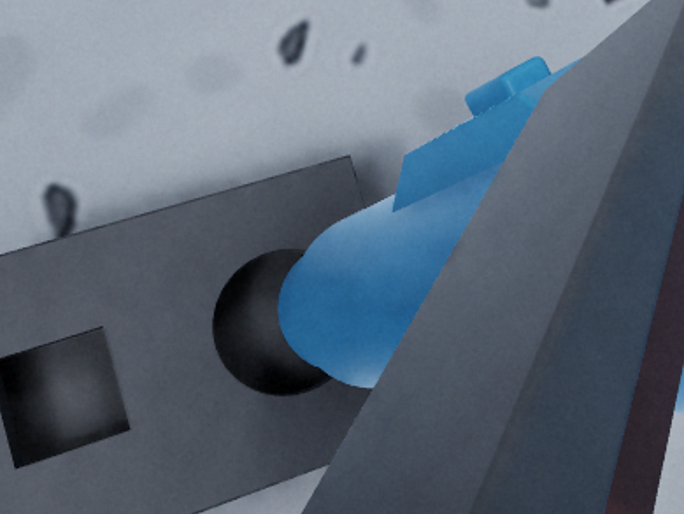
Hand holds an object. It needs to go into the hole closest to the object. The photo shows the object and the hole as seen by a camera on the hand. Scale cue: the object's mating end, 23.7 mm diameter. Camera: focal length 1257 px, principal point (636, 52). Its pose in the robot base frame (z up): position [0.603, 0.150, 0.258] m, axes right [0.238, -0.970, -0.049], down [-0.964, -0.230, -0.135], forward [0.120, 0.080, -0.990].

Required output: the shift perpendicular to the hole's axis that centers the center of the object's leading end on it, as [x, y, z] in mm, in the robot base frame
[-4.2, 7.2, 3.3]
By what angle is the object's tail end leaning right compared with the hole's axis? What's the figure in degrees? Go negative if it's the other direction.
11.4
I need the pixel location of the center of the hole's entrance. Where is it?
(288, 321)
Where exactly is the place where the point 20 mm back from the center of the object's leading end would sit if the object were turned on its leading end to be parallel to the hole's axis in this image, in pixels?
(349, 303)
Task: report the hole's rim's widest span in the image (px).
152
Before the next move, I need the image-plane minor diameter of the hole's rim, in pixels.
143
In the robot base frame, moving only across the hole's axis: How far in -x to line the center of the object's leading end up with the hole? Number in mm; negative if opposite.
4
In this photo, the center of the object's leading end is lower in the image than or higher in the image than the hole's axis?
higher
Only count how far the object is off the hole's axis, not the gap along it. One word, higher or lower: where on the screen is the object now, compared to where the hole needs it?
higher
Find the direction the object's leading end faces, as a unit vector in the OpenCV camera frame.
[-0.49, 0.23, 0.84]
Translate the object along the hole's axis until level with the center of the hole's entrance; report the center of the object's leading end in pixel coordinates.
(337, 306)
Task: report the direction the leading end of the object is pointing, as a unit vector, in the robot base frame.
[-0.24, 0.49, -0.84]
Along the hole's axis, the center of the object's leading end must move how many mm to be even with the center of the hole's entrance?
Hard to tell from nearly end-on: probably 0 to 6 mm. A look from the side would settle it.
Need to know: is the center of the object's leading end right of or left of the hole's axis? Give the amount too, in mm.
9 mm right
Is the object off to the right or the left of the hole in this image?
The right
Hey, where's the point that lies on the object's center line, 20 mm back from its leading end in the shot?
(373, 299)
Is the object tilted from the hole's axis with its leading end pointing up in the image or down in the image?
down
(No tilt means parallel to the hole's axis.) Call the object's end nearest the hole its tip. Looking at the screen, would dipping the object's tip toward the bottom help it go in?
No
